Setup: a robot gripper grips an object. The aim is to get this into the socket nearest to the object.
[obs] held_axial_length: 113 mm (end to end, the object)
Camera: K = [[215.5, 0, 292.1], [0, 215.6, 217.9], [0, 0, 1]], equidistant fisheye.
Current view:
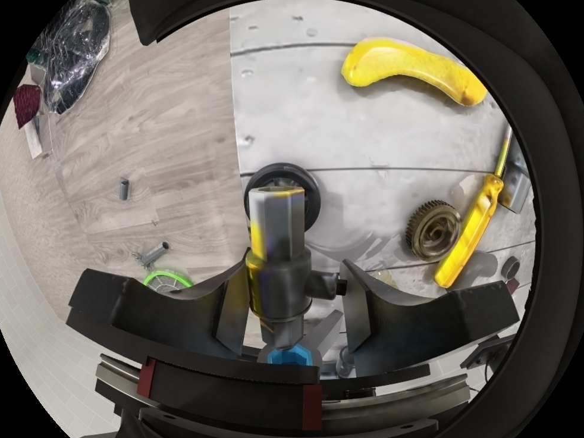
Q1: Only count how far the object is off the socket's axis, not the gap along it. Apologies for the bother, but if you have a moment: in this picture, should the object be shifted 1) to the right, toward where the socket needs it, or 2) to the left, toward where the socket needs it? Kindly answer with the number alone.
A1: 1

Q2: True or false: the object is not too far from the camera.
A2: False

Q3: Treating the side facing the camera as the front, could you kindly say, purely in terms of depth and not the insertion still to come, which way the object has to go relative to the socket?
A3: Toward the front

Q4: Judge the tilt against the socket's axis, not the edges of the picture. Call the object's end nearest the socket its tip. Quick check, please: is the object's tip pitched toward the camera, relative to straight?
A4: Yes

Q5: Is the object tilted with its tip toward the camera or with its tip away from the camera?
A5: It's tilted 9° with its tip toward the camera.
